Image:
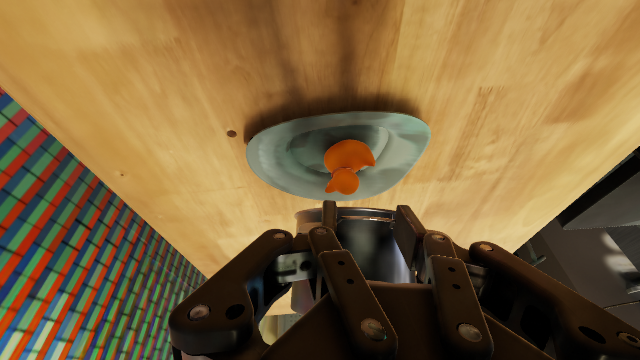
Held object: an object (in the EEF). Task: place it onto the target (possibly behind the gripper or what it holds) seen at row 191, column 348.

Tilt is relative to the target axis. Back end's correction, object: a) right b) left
a

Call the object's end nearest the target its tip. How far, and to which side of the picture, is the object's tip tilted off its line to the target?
11° to the right

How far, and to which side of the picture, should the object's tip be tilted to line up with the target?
11° to the left

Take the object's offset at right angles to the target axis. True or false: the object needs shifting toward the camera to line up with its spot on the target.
False

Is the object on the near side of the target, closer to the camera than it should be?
Yes

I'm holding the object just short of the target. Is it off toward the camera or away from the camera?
It's off toward the camera.

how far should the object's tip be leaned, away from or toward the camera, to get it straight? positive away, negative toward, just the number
+20°
